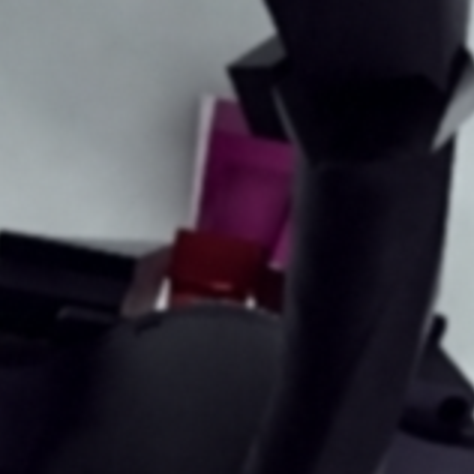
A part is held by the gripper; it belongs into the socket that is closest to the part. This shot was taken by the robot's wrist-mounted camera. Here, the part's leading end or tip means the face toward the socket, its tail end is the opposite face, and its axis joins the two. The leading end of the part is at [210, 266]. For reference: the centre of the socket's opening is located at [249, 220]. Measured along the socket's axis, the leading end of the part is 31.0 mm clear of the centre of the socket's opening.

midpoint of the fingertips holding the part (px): [213, 263]
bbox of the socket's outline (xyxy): [205, 159, 303, 268]
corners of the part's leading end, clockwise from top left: [176, 226], [262, 241], [236, 295], [171, 284]
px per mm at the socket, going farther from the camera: 1.5
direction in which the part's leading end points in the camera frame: [0.13, -0.92, 0.38]
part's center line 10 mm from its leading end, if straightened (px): [207, 285]
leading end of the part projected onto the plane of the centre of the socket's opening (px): [219, 213]
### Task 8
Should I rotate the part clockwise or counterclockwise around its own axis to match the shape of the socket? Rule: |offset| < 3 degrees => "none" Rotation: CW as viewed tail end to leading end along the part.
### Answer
none
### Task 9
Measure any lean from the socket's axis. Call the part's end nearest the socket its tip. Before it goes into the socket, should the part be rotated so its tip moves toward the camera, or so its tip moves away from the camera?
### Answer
It should be rotated so its tip moves away from the camera.
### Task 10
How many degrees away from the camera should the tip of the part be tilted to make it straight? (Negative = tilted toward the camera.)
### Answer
15.4°
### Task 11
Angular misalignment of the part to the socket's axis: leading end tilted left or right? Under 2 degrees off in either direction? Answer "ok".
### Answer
ok
